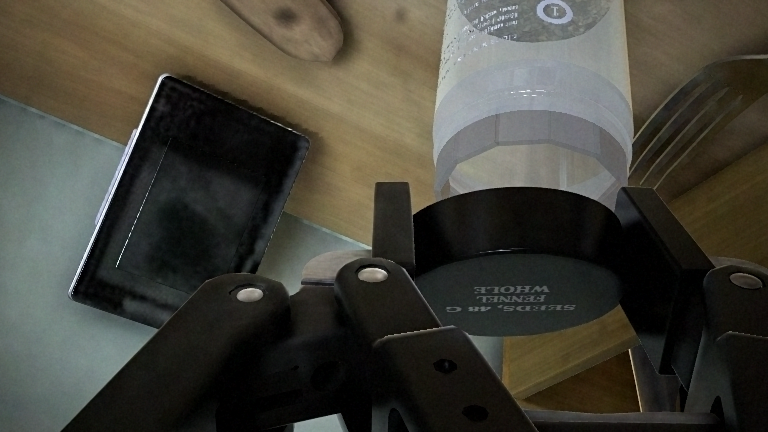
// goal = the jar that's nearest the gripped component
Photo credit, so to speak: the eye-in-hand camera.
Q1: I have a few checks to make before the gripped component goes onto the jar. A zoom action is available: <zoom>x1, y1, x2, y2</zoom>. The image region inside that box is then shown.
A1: <zoom>280, 2, 710, 432</zoom>
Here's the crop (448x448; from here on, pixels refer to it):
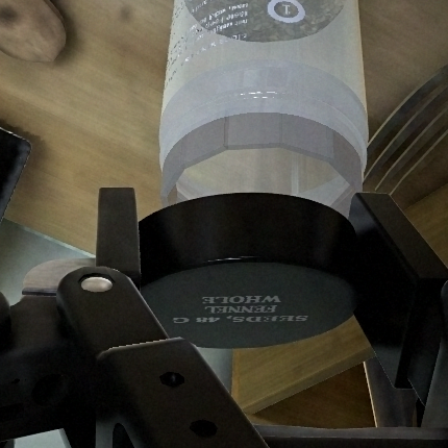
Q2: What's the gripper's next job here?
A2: Tilt the gripped component's back end 5.0 degrees left and 8.4 degrees closer to the camera, pivoting on its leading end. Shift the gripped component 5 mm right and 2 mm closer to the camera. Then slide it straight on.
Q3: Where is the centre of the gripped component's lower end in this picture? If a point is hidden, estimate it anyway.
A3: [236, 249]
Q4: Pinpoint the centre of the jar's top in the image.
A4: [260, 208]
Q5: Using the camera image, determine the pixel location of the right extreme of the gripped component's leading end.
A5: [356, 243]
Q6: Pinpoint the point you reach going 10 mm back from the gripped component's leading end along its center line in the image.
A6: [239, 294]
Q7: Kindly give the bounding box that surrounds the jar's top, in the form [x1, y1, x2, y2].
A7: [161, 143, 362, 262]
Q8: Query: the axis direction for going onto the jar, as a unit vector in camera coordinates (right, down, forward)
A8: [0.12, -0.81, 0.58]
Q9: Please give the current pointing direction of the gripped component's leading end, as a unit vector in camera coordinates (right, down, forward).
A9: [0.01, -0.89, 0.46]
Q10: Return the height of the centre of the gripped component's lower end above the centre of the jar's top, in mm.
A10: 9 mm
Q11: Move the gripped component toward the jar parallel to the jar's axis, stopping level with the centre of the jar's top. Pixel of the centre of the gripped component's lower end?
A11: [237, 214]
